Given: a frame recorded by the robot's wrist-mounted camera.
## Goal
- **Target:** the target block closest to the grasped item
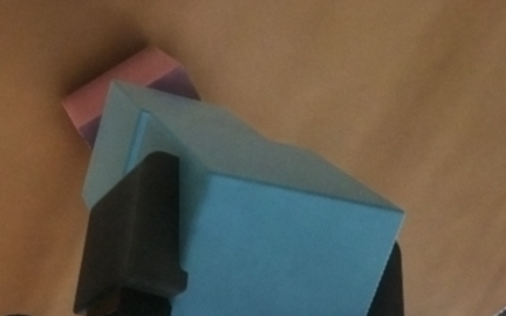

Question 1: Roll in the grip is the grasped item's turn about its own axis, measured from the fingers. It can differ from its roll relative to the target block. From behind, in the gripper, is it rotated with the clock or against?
against

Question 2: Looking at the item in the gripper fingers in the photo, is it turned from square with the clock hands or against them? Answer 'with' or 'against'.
against

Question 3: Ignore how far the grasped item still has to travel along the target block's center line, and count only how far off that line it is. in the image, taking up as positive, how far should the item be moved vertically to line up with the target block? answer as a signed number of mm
-7.9 mm

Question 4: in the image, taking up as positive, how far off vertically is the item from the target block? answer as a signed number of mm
+7.9 mm

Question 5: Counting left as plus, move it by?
-5.2 mm
